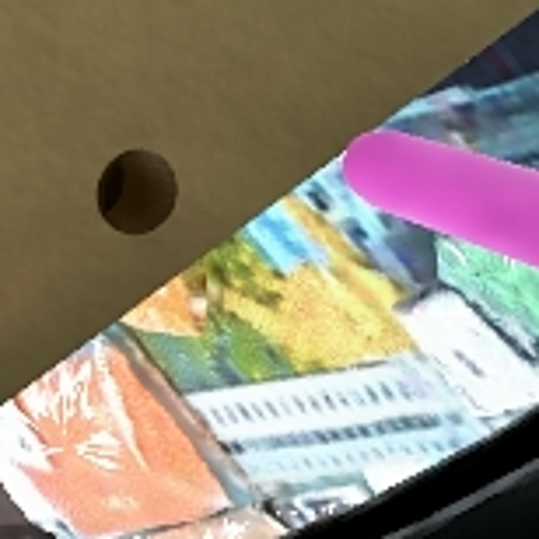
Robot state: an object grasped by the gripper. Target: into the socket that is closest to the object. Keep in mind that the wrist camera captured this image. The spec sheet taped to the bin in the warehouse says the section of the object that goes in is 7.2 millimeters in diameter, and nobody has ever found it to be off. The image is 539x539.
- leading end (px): (372, 164)
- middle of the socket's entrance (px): (137, 192)
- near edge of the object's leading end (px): (340, 157)
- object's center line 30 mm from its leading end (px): (507, 208)
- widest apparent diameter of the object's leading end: 70 px
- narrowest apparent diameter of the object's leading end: 64 px
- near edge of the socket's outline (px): (97, 184)
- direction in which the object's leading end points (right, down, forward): [-0.39, 0.04, 0.92]
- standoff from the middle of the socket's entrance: 31.1 mm
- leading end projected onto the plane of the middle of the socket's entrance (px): (241, 142)
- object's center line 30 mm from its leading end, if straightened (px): (535, 192)
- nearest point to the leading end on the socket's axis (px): (257, 221)
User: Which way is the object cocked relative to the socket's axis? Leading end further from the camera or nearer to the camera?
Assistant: further
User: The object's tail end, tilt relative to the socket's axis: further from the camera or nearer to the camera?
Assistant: nearer
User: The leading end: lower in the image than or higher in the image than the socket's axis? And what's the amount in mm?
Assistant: higher, 7.1 mm
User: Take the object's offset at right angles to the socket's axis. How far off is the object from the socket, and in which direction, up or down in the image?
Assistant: 7.1 mm up
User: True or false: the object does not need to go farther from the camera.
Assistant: True
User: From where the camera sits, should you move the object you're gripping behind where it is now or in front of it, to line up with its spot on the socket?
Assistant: In front
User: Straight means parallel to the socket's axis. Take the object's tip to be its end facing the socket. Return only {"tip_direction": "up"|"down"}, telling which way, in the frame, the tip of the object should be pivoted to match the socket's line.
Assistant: {"tip_direction": "down"}
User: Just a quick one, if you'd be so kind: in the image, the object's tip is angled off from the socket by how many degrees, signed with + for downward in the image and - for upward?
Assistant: -3°
